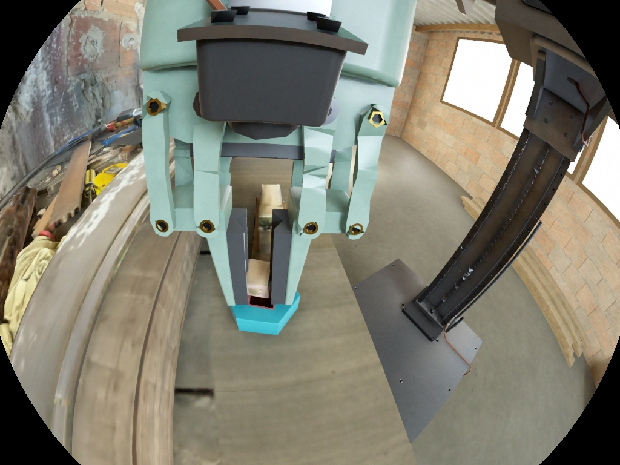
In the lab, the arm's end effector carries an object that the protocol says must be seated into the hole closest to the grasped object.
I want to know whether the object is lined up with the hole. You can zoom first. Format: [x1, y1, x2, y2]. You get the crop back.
[200, 230, 300, 330]
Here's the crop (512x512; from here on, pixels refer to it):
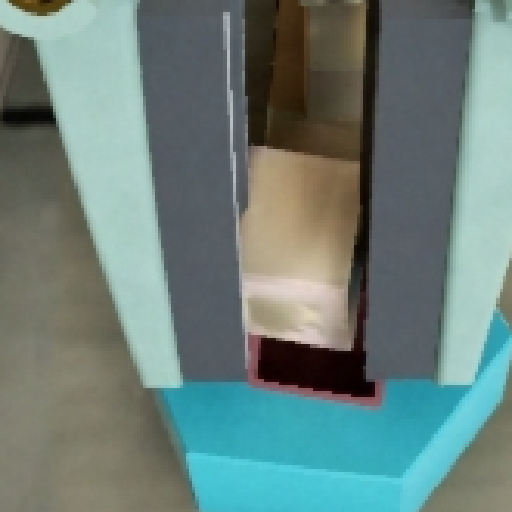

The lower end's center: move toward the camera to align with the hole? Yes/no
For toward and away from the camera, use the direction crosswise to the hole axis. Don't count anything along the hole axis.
yes

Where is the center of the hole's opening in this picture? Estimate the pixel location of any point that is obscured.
(315, 314)

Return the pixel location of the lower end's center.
(301, 275)

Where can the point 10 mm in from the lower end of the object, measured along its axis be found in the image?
(300, 226)

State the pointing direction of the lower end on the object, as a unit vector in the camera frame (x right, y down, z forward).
[-0.16, 0.75, 0.65]

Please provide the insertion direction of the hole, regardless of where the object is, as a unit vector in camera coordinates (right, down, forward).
[-0.16, 0.75, 0.65]

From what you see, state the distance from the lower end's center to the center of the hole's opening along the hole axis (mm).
3 mm

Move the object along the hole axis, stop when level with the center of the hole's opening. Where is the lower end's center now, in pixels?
(301, 287)
